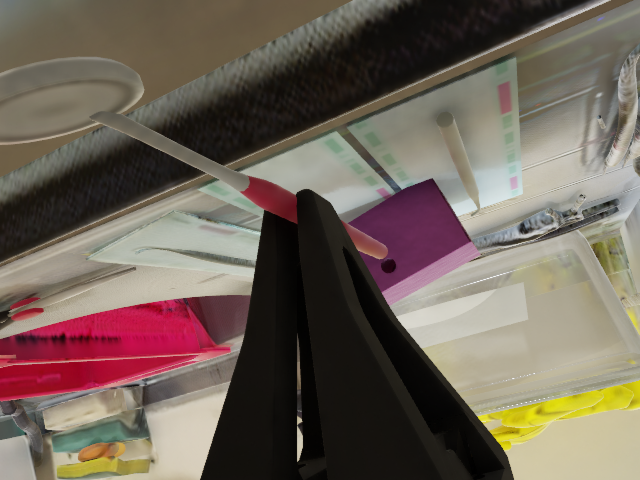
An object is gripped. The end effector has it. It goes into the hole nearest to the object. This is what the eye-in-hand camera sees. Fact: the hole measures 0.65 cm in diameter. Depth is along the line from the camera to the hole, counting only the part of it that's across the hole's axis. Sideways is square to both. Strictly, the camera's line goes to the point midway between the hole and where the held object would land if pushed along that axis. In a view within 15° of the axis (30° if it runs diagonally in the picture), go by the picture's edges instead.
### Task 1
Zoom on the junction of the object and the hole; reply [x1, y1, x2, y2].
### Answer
[350, 210, 450, 310]
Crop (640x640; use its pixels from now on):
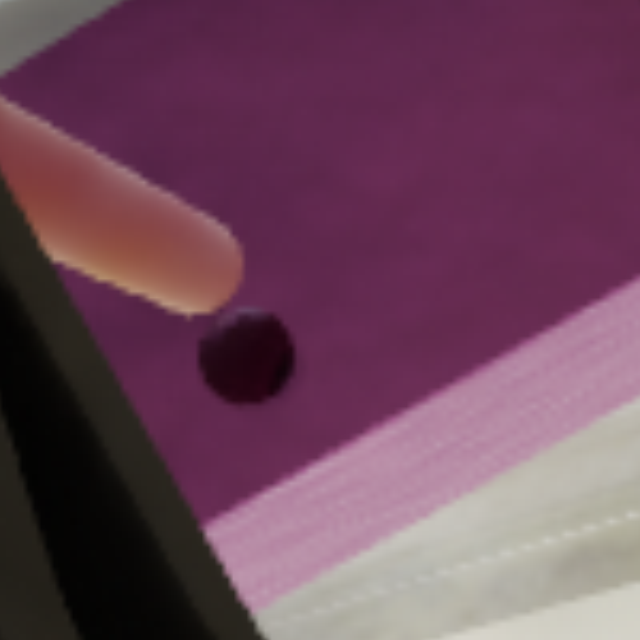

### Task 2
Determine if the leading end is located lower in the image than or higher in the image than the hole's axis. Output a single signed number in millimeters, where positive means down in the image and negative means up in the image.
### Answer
-3.6

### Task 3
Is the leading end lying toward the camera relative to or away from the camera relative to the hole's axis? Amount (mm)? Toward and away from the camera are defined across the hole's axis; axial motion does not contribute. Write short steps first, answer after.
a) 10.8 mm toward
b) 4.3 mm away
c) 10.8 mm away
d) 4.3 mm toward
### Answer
Leading end at [199, 268], hole at [246, 356]
Gap along the axis ≈ 31.8 mm
Pushed straight in, it lands at [328, 334]
Its miss has a component of 64.6 px toward the camera
Scale that way ≈ 15.08 px/mm
Offset = 64.6 / 15.08 = 4.3 mm
=> d

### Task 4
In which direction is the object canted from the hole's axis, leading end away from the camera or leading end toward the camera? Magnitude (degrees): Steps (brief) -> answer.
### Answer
If it were straight, the object would be seen about 17° from end-on
It's seen about 18° from end-on
Its rear end leans 18 - 17 = 1° away from the camera, so its leading end points toward the camera
=> toward, 1 degree
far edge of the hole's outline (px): [202, 335]
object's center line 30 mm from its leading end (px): [26, 185]
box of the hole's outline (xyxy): [198, 307, 294, 405]
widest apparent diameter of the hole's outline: 99 px
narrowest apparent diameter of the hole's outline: 95 px
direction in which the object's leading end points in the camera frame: [0.38, 0.15, 0.91]
